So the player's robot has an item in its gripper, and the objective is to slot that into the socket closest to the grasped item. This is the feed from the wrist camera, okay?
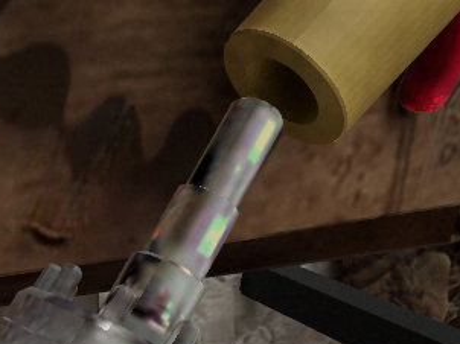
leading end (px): (259, 111)
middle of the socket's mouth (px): (280, 91)
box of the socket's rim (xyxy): [245, 56, 318, 124]
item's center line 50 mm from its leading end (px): (139, 323)
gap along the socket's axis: 10.0 mm
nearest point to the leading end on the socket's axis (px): (248, 126)
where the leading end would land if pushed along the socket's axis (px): (293, 74)

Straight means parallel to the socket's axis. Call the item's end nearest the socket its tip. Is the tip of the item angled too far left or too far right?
Too far left

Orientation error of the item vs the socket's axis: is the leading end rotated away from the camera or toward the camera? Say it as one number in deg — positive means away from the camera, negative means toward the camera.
2

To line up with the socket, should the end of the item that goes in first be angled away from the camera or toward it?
toward

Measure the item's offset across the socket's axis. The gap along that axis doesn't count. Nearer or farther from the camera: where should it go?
farther

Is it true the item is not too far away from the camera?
Yes
